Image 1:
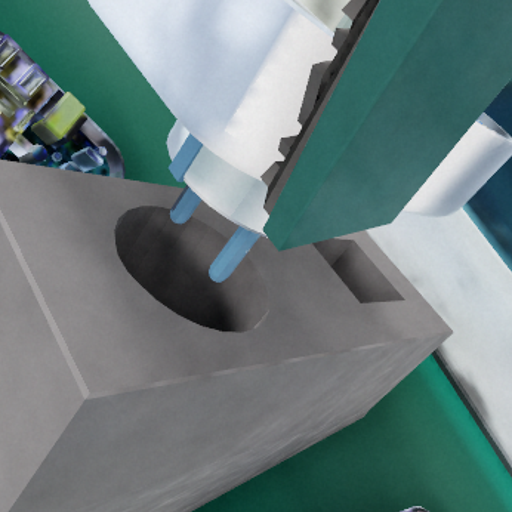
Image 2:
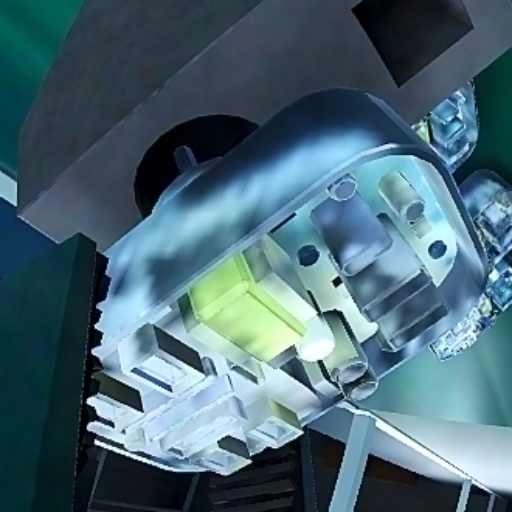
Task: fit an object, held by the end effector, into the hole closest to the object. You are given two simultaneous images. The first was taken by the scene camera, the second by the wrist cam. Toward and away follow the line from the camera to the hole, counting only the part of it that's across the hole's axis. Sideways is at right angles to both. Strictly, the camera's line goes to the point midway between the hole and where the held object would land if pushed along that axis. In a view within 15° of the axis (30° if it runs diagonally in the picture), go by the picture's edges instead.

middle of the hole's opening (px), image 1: (196, 265)
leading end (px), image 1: (194, 248)
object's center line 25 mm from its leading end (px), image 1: (253, 164)
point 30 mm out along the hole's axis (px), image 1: (270, 161)
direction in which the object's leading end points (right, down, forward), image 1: [-0.56, 0.68, 0.47]
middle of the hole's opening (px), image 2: (209, 182)
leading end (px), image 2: (204, 172)
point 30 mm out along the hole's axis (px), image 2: (242, 259)
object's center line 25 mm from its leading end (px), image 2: (232, 235)
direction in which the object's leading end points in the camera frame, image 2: [-0.17, -0.64, 0.75]
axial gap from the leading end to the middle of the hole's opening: 1.1 mm
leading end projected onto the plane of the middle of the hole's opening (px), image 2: (203, 170)
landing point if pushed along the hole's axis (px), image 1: (191, 252)
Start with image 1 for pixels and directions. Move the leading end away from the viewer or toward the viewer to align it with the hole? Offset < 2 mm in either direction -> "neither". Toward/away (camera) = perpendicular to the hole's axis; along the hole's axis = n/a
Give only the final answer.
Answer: toward
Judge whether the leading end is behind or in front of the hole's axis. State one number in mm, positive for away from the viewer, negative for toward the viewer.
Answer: 3.5
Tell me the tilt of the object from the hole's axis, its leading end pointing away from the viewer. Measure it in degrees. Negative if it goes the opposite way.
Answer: 0
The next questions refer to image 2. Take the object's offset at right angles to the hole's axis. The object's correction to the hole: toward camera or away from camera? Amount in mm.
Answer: Away from camera, 4.3 mm.
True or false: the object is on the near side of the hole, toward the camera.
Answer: True
